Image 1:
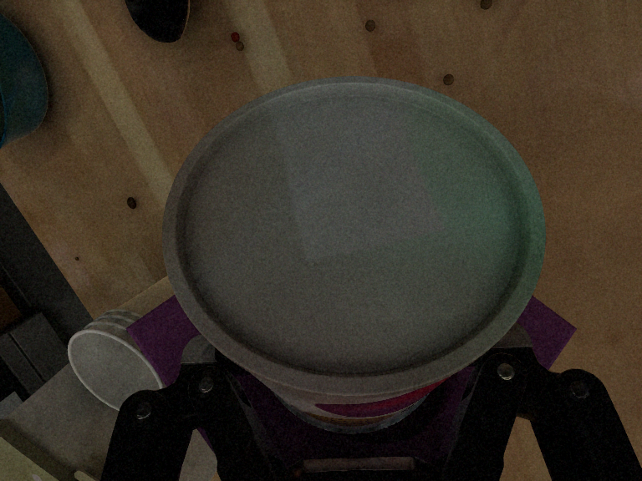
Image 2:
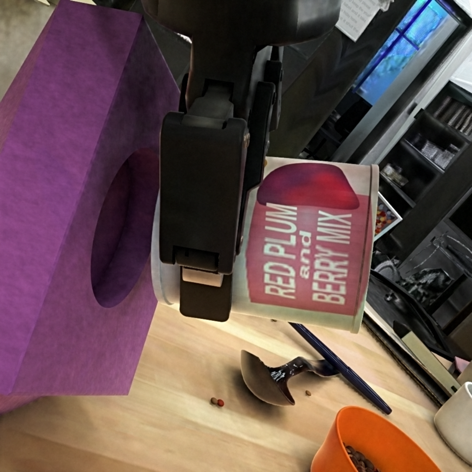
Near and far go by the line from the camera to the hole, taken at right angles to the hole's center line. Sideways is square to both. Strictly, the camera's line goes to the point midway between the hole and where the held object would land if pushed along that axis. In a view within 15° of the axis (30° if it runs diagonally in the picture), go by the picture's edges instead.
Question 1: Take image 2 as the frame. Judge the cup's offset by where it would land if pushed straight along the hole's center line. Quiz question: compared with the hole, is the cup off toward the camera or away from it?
Away from it
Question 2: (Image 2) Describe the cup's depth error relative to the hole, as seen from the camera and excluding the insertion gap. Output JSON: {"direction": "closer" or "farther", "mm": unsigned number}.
{"direction": "farther", "mm": 10.2}
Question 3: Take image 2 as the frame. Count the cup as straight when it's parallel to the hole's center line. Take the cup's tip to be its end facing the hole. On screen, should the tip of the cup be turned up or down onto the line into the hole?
up
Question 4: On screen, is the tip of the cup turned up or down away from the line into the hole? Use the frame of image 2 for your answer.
down
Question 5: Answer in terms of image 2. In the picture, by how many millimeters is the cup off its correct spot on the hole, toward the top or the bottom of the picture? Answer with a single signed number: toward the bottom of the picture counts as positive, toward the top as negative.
-6.6 mm
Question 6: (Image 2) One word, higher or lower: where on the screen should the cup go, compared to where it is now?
lower
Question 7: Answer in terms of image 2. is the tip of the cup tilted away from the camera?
no
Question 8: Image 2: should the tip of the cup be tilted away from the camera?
yes
